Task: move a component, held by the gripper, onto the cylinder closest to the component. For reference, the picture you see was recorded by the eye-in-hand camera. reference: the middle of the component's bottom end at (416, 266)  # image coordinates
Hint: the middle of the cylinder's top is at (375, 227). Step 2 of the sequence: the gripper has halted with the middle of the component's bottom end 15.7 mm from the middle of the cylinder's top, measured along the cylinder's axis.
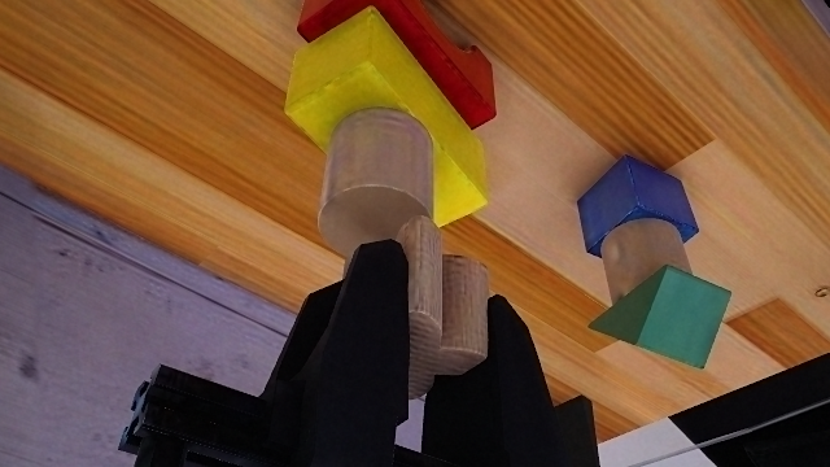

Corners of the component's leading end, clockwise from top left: (336, 262), (421, 211), (495, 269), (411, 312)
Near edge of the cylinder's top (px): (376, 185)
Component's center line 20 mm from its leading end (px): (413, 341)
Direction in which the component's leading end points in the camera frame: [0.03, -0.74, 0.67]
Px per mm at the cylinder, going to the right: 4.1
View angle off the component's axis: 51 degrees
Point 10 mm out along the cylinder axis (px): (373, 258)
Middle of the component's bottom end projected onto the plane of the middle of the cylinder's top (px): (417, 216)
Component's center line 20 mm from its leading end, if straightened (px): (414, 340)

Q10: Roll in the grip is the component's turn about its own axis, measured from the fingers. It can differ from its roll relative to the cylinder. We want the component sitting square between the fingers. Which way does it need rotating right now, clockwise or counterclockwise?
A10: It needs rotating counterclockwise, by 11°.

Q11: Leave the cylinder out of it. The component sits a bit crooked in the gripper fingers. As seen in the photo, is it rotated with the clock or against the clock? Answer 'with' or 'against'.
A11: with

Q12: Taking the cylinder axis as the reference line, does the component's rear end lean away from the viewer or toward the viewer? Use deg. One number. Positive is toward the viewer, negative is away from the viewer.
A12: -1

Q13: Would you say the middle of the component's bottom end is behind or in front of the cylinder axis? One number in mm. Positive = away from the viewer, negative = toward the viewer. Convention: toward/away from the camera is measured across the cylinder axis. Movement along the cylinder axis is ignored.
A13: -4.6

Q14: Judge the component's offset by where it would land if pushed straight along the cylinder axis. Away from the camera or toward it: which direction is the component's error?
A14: Toward the camera.

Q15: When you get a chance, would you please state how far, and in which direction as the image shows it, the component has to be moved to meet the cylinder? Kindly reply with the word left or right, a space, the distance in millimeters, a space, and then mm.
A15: left 10.0 mm

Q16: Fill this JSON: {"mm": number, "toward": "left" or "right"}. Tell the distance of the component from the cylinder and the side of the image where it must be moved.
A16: {"mm": 10.0, "toward": "left"}
